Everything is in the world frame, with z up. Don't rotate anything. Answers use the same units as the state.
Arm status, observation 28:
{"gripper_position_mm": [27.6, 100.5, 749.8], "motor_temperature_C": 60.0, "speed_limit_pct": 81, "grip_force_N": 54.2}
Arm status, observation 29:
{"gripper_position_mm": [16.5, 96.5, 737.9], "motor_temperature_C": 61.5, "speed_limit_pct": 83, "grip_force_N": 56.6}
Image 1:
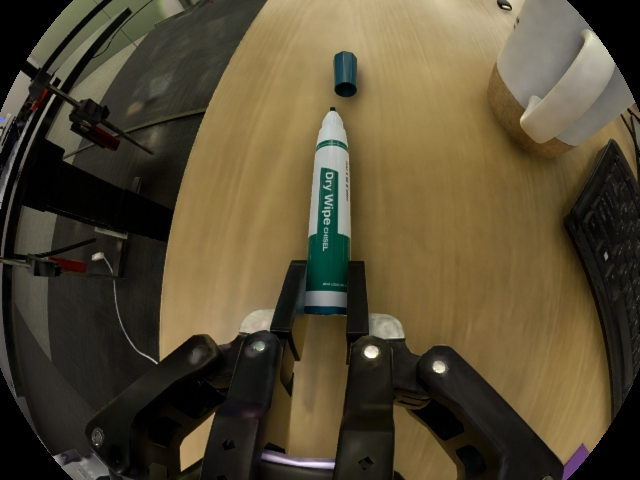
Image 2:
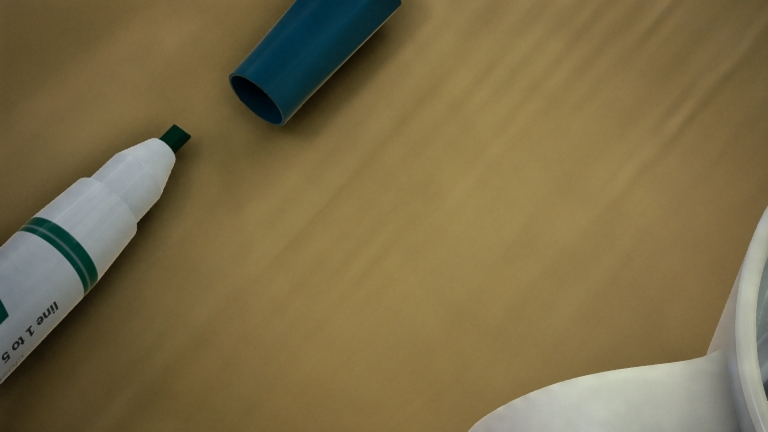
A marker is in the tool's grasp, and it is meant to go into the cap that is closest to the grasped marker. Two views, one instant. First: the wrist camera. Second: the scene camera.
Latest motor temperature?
61.5 C

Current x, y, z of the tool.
[16.5, 96.5, 737.9]

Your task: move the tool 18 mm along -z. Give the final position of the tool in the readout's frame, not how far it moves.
[16.5, 96.5, 719.9]

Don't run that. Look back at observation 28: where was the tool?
[27.6, 100.5, 749.8]
